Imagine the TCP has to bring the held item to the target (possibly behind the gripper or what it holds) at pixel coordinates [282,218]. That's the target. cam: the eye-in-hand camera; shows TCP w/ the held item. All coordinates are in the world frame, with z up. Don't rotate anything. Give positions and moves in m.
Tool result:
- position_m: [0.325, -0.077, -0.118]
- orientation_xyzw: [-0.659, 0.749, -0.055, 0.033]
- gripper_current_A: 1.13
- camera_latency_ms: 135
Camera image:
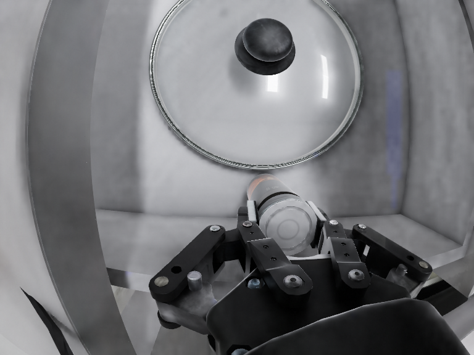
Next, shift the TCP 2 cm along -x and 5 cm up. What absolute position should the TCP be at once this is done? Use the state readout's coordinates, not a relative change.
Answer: [0.305, -0.077, -0.068]

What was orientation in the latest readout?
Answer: [-0.659, 0.749, -0.055, 0.033]
